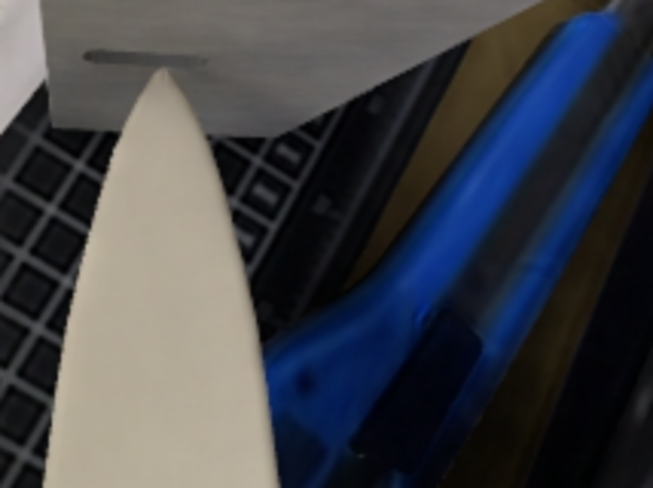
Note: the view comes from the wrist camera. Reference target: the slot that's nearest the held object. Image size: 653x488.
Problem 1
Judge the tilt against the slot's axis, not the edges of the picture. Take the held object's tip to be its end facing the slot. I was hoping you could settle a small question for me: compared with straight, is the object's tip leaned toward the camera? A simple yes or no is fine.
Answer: No
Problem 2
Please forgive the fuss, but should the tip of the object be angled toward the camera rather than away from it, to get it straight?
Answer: Yes
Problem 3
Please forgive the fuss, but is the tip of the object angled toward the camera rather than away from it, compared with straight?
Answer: No
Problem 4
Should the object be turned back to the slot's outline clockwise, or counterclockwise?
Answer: clockwise
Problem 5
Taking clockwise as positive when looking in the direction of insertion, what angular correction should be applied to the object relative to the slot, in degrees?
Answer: 8°
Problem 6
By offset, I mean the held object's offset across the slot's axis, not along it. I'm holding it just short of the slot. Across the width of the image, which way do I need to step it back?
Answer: To the left.
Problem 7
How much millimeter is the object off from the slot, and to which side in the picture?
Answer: 2.1 mm to the right
